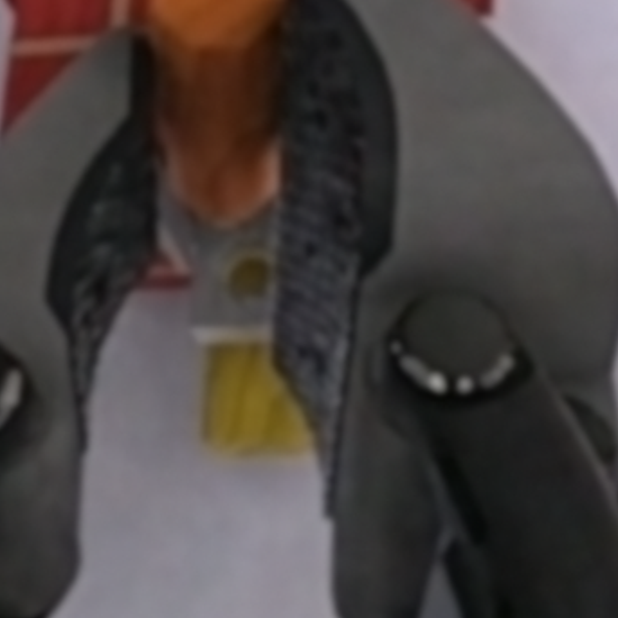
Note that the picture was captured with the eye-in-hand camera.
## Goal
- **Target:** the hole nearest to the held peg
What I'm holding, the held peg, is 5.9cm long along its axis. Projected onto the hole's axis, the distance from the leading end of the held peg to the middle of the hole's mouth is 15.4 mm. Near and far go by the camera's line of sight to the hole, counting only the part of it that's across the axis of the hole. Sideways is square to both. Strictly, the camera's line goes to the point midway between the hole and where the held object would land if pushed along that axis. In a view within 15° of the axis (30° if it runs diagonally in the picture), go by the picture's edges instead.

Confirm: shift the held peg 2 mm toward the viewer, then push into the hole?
No. Tilt the held peg's top 8° to the left and 5° away from the viewer, pivoting on its lower end. Then make that move, and guide it straight in.
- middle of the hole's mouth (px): (246, 267)
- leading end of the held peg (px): (226, 216)
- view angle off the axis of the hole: 22°
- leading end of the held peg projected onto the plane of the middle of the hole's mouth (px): (244, 256)
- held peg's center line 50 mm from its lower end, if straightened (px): (140, 29)
